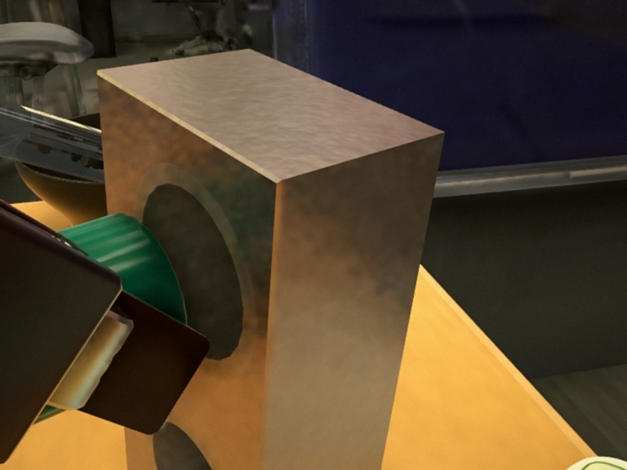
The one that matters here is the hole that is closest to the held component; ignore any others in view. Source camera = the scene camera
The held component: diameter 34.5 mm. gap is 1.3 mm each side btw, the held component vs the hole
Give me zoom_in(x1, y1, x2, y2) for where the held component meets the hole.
zoom_in(80, 160, 370, 450)
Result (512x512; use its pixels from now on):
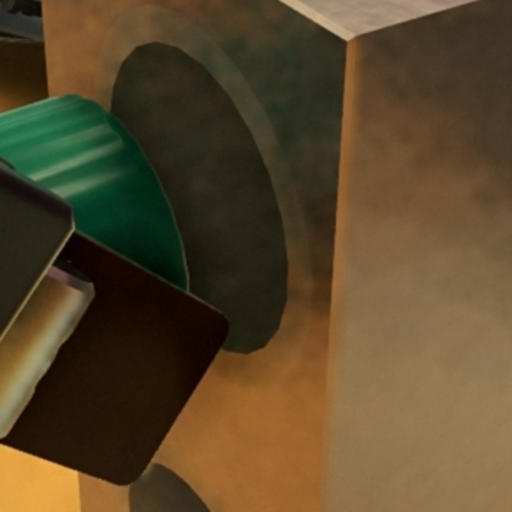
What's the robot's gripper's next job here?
Move the held component 1.45 cm closer to the camera. Then guide it straight in.
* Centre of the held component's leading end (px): (118, 226)
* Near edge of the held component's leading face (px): (176, 205)
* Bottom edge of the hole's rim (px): (247, 354)
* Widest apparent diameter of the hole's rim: 327 px
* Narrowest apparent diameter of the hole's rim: 148 px
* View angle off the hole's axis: 64°
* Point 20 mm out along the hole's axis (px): (27, 260)
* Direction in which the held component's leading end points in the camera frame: [0.74, -0.29, 0.61]
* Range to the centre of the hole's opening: 14.1 cm
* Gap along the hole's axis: 0.33 cm
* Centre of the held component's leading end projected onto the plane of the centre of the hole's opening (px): (141, 217)
